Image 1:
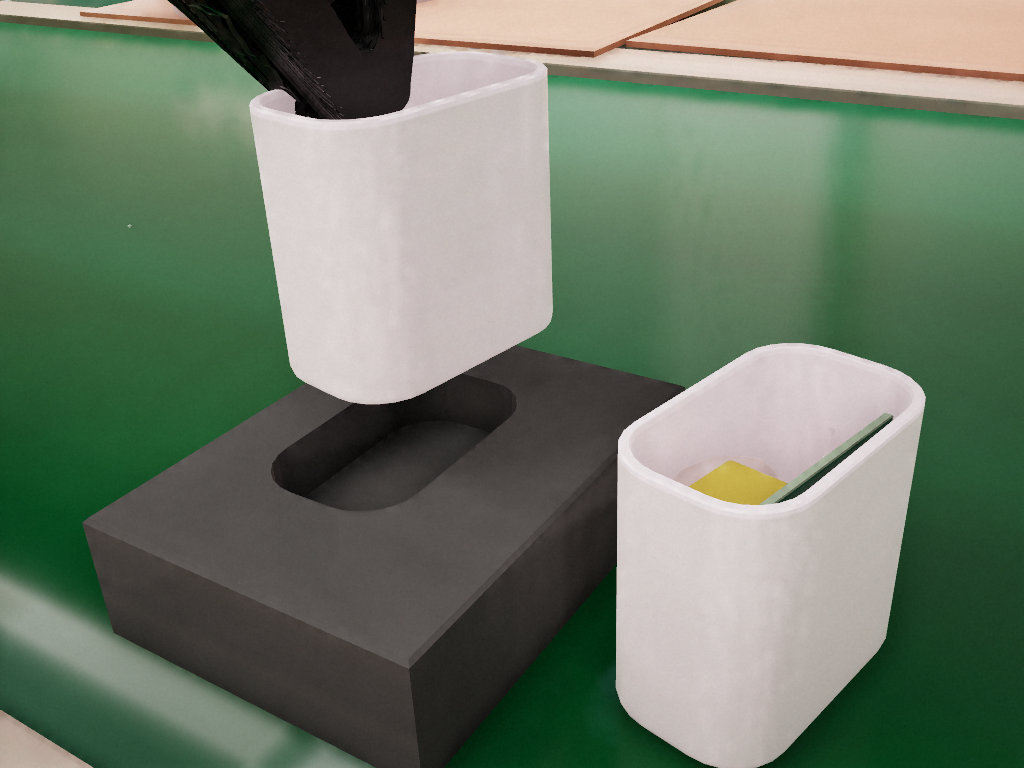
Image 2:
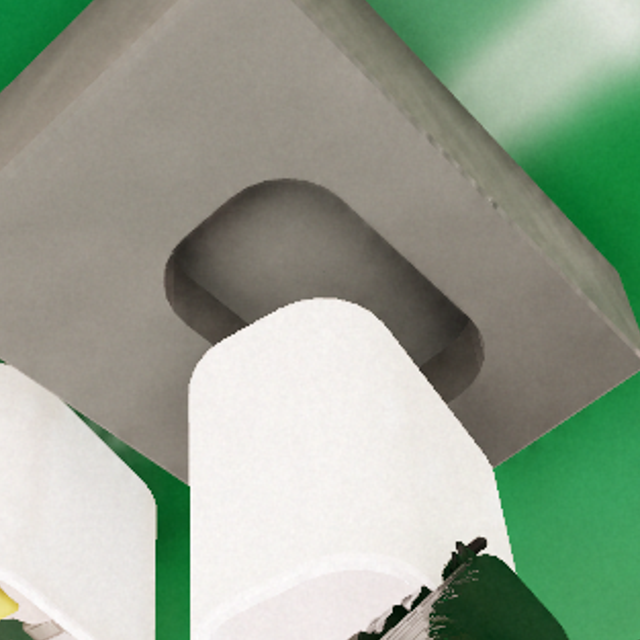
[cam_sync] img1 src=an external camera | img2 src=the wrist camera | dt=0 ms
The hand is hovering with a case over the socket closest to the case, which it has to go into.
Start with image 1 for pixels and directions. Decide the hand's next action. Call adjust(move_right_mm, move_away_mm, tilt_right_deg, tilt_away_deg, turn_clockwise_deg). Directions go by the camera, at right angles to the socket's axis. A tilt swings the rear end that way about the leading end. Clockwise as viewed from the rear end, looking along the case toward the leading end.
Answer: adjust(-5.9, -1.9, 0, 0, -10)
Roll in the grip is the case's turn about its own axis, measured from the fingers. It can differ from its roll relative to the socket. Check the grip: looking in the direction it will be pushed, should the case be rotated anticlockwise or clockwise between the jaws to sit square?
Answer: It should be rotated anticlockwise between the jaws.
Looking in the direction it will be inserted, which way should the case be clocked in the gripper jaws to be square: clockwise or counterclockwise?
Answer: Counterclockwise
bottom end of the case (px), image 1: (426, 341)
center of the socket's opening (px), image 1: (399, 432)
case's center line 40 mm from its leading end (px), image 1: (405, 96)
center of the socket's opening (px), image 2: (330, 321)
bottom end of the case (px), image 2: (347, 435)
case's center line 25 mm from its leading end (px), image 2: (365, 580)
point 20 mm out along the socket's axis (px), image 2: (343, 422)
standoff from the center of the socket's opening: 16 mm
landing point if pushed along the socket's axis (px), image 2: (337, 357)
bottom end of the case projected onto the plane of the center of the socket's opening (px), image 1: (434, 423)
